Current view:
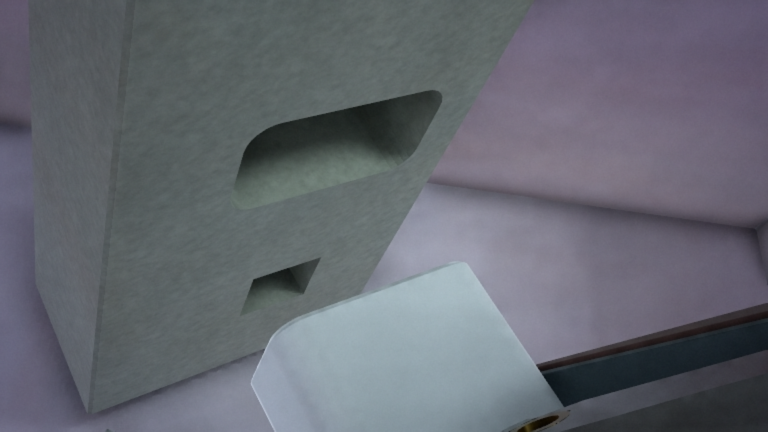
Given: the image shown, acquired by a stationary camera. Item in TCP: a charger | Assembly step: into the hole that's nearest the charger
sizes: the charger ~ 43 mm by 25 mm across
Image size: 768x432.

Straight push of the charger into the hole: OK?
Not yet. Shift the charger 0.013 m to the right and 0.004 m toward the viewer. Then guide it straight in.
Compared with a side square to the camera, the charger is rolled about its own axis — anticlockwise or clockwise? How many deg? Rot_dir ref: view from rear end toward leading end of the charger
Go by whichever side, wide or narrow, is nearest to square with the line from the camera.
Clockwise, 31°
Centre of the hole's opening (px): (339, 150)
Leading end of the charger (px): (360, 319)
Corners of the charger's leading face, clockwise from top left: (272, 322), (474, 250), (426, 316), (242, 390)
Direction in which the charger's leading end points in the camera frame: [-0.50, -0.77, 0.39]
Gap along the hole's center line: 0.030 m
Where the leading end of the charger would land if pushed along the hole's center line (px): (287, 191)
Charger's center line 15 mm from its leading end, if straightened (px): (400, 389)
